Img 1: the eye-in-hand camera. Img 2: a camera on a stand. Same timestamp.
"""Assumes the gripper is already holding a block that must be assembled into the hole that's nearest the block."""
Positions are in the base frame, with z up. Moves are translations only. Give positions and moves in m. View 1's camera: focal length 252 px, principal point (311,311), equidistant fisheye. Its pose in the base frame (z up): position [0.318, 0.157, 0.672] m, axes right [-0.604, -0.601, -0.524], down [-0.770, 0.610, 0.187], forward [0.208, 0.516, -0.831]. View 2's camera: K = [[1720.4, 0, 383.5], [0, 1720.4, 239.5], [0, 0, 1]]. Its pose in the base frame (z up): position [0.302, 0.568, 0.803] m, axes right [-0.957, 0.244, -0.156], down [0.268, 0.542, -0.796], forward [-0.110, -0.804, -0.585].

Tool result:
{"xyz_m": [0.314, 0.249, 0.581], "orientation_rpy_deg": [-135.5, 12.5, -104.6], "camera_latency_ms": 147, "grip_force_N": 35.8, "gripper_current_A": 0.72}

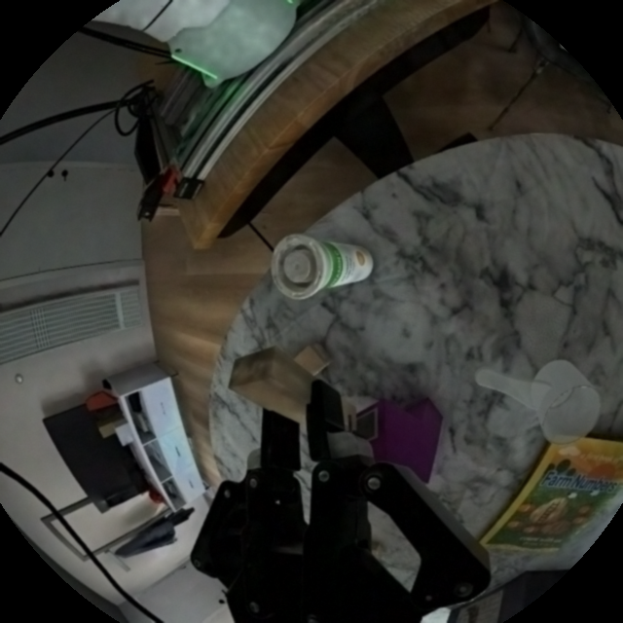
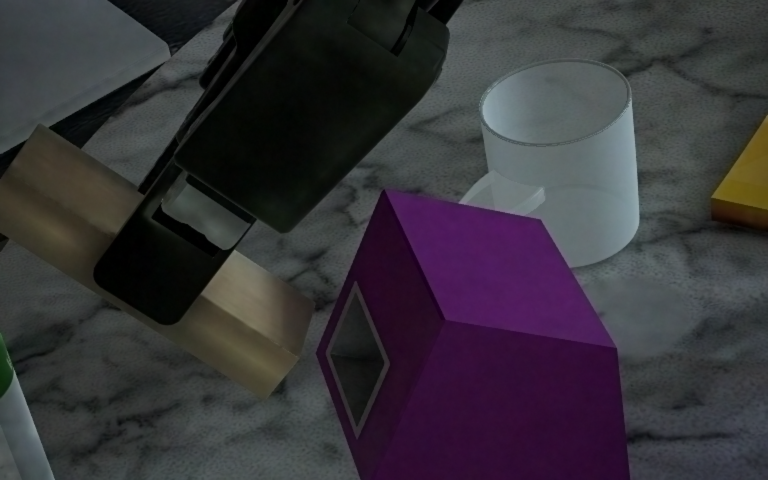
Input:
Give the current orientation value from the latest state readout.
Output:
[-135.5, 12.5, -104.6]
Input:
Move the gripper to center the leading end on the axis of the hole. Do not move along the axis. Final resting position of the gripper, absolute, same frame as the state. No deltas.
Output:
[0.314, 0.248, 0.581]
